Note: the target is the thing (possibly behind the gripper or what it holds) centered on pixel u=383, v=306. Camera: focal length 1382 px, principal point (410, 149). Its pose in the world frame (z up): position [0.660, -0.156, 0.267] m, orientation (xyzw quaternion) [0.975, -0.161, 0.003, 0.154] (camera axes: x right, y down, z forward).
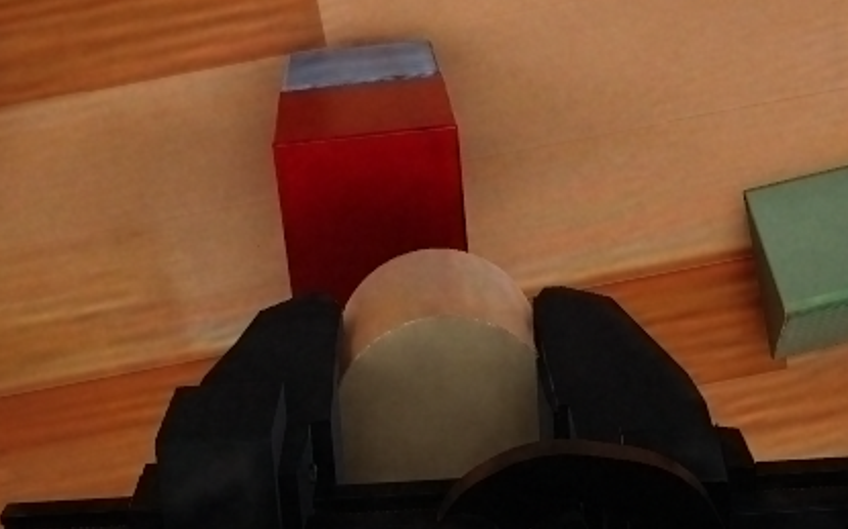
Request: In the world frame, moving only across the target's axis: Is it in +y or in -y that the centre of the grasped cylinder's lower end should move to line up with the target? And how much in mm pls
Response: -y, 2.5 mm
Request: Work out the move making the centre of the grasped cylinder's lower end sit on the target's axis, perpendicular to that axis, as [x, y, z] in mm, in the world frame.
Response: [-8.1, -2.5, 0.0]
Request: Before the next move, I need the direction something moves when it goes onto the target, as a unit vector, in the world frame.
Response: [0.00, 0.00, -1.00]
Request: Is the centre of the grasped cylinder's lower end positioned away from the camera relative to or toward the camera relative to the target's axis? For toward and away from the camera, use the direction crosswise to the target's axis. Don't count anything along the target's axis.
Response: toward
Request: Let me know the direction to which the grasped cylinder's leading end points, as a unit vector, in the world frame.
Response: [-0.03, -0.09, -1.00]
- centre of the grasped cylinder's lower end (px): (437, 342)
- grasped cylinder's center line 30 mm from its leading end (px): (455, 424)
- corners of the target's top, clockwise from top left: (269, 143), (457, 123), (488, 457), (314, 477)
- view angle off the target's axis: 24.0°
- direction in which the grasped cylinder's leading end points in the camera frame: [-0.06, -0.21, 0.98]
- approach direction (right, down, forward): [-0.06, -0.30, 0.95]
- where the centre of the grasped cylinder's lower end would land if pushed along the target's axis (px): (426, 278)
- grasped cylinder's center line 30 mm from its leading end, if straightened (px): (454, 445)
